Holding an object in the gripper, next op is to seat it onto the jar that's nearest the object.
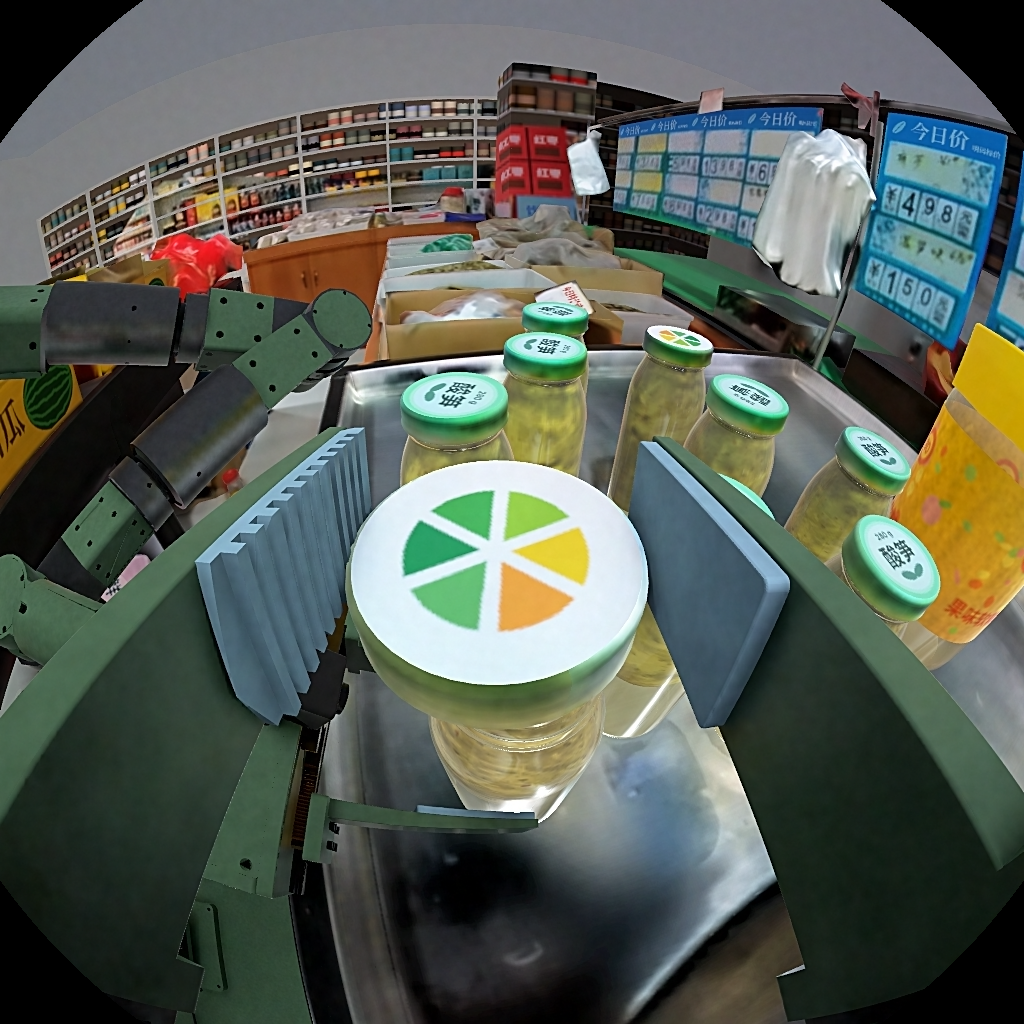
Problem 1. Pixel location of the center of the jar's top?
[522, 648]
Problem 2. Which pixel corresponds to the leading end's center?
[497, 595]
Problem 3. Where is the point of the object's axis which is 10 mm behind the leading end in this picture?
[496, 560]
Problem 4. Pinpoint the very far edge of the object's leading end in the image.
[503, 501]
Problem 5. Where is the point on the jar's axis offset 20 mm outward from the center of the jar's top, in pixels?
[525, 604]
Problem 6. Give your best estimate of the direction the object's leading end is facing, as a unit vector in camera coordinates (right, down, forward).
[-0.01, 0.73, 0.68]
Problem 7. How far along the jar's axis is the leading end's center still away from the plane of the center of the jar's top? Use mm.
34 mm
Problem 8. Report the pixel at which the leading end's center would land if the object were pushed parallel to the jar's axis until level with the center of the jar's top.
[497, 675]
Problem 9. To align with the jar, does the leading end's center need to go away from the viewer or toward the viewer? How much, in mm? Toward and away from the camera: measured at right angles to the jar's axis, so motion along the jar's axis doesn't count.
Away, 8 mm
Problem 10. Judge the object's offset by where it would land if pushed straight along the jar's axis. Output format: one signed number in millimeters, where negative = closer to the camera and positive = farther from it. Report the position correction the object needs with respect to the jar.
8
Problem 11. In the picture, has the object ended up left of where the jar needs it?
Yes
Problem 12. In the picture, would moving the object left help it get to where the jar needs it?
No
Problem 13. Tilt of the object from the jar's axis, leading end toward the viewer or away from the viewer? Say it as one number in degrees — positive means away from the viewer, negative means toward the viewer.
0.4
